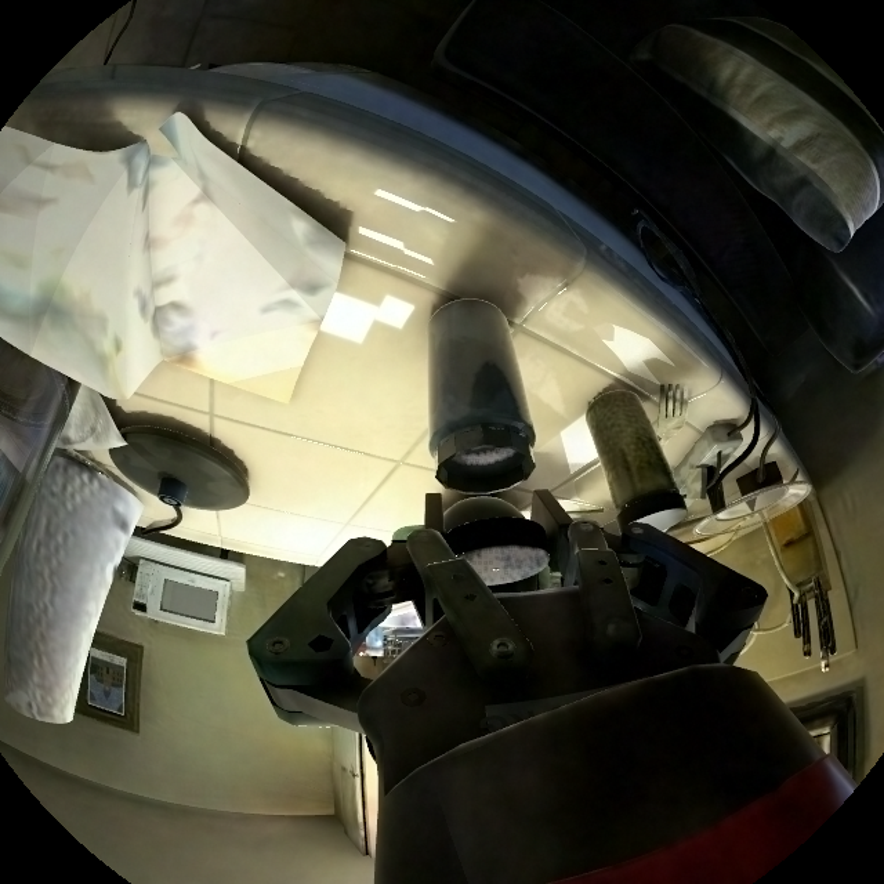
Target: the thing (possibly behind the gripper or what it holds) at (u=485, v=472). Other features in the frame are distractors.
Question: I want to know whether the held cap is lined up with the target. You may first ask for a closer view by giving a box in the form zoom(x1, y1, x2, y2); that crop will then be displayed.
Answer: zoom(390, 440, 590, 640)
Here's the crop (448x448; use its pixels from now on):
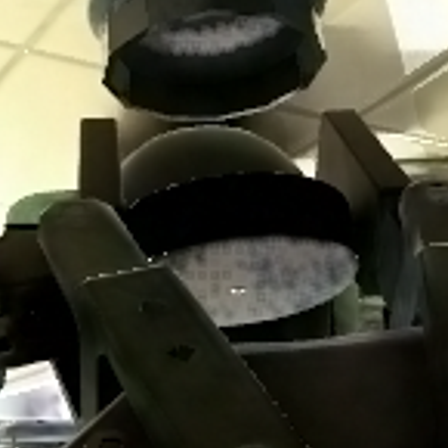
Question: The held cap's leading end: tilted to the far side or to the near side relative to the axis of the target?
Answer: far side
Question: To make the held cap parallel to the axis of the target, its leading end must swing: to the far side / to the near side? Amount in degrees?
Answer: 6 degrees to the near side
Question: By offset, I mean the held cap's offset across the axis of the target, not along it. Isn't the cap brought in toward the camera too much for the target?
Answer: No
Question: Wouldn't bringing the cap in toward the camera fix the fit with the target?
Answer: Yes
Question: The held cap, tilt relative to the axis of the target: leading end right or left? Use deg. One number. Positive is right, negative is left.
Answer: 0
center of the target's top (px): [215, 72]
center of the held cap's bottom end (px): [231, 227]
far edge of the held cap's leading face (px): [236, 270]
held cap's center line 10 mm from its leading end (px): [237, 277]
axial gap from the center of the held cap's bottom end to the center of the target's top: 19.7 mm
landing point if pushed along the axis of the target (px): [221, 131]
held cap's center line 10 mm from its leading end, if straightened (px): [236, 279]
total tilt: 6 degrees
